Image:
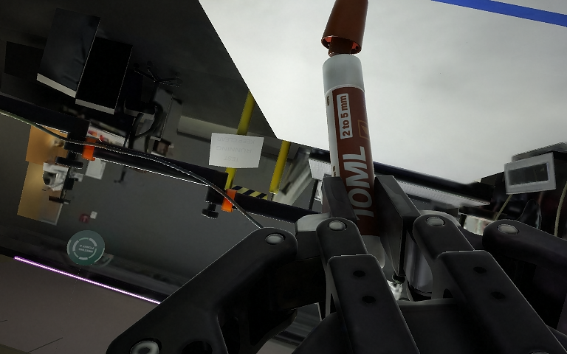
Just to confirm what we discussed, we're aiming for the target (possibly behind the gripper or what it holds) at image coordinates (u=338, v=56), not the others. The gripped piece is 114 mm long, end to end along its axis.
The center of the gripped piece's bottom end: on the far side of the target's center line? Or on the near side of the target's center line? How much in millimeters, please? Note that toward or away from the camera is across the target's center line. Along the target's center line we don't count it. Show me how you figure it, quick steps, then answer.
Leading end at x=341, y=65, target at x=338, y=56
Gap along the axis ≈ 3.9 mm
Pushed straight on, it lands at x=343, y=57
Its miss has a component of 0.4 px to the near side
Scale that way ≈ 0.82 px/mm
Offset = 0.4 / 0.82 = 0.5 mm
So: 0.5 mm to the near side

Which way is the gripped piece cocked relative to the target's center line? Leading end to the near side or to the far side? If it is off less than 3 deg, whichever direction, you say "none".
far side

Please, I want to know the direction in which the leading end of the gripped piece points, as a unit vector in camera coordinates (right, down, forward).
[-0.04, -0.93, 0.37]

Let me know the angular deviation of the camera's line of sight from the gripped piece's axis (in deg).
55

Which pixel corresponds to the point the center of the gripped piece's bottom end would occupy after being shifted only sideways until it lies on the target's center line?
x=336, y=64
